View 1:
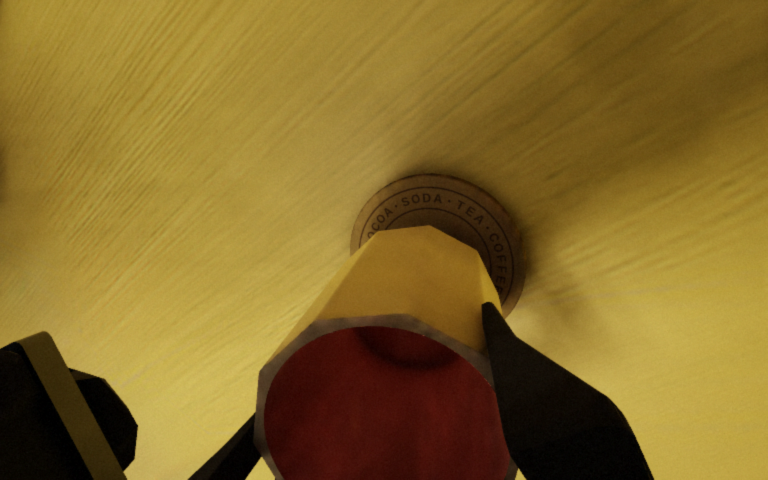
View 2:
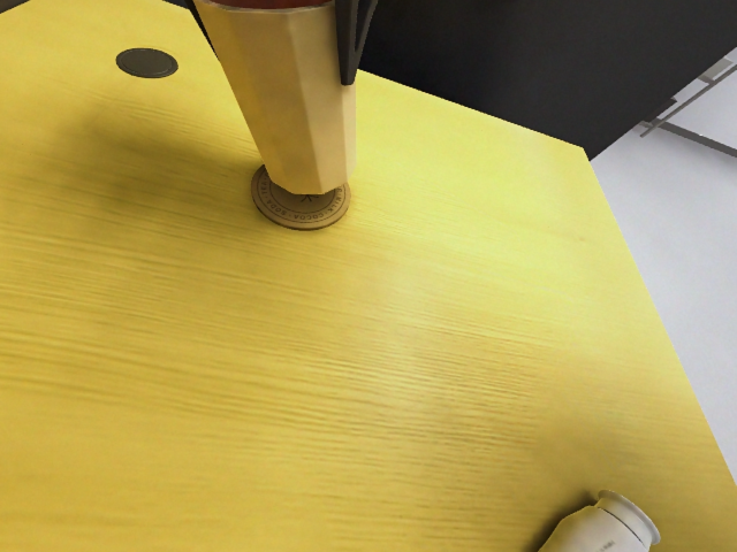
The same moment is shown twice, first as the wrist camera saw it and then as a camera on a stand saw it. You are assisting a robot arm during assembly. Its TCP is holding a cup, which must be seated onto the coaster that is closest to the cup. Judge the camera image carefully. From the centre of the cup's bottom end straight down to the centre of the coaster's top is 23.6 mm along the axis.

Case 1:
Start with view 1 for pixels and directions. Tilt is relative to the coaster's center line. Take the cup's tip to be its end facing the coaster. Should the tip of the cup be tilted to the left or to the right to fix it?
The tip should be tilted to the right.
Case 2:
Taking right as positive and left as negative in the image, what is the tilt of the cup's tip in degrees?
-11°
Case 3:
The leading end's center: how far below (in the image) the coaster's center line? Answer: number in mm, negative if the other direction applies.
10.7
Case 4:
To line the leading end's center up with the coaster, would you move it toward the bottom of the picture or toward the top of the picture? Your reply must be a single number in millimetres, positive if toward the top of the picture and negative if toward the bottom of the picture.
10.7
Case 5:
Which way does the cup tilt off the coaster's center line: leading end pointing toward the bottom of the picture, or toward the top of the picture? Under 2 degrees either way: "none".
down
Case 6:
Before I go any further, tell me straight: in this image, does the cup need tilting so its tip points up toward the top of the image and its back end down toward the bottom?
Yes
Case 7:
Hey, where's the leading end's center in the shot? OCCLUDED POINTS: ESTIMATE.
(415, 301)
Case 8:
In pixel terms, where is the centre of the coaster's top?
(431, 264)
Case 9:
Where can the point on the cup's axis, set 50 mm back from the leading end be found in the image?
(403, 350)
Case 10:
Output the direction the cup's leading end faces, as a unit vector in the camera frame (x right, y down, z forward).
[0.16, -0.28, 0.95]
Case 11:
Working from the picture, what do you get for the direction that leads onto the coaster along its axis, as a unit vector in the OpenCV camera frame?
[0.34, -0.34, 0.87]
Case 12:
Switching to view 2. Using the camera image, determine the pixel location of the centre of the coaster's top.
(303, 188)
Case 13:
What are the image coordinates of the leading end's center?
(313, 166)
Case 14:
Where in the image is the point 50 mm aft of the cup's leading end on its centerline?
(300, 104)
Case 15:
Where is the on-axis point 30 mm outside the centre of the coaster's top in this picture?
(301, 162)
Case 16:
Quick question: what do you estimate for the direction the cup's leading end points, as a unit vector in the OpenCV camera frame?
[-0.02, 0.48, 0.88]
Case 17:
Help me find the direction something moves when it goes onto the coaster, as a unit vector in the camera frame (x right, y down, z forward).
[-0.22, 0.40, 0.89]
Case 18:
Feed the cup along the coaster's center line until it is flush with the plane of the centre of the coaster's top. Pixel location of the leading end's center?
(313, 185)
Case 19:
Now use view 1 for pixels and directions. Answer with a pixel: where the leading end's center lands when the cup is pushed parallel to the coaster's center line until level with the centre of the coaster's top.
(427, 281)
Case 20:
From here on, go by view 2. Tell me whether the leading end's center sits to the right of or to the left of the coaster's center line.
right
